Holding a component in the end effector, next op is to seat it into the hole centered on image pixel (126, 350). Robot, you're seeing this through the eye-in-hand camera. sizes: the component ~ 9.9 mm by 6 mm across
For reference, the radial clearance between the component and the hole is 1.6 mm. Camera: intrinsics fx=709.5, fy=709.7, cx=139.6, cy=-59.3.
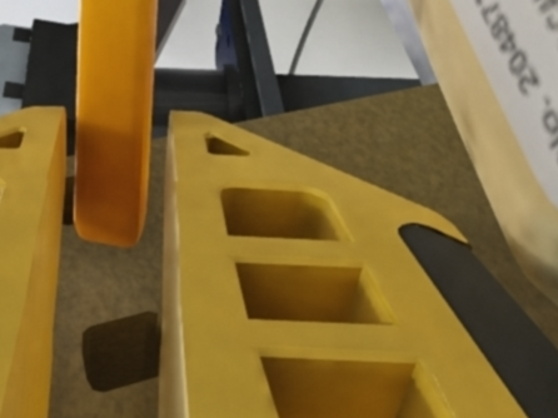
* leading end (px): (109, 228)
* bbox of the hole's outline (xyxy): [76, 307, 178, 396]
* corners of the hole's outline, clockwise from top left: (76, 329), (160, 307), (178, 371), (89, 396)
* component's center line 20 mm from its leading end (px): (112, 139)
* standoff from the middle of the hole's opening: 16.5 mm
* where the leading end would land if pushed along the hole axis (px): (107, 285)
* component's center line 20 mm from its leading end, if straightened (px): (113, 141)
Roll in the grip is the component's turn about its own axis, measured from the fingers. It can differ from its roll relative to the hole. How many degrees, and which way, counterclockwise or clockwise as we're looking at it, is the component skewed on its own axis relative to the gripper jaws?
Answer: 8 degrees clockwise
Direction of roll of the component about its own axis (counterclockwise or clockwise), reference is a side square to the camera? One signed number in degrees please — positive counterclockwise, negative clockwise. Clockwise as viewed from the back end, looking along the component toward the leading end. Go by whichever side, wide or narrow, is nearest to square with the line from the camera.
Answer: -9
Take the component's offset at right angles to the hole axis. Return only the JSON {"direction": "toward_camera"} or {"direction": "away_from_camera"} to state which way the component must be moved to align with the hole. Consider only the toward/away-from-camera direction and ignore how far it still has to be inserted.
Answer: {"direction": "toward_camera"}
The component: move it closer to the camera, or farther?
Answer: Closer
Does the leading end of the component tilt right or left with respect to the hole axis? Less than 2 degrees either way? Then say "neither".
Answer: neither
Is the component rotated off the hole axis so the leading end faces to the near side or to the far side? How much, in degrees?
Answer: 0 degrees
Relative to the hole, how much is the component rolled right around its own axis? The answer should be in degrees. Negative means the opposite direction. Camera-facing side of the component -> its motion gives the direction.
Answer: -25
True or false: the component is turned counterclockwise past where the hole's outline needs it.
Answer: False
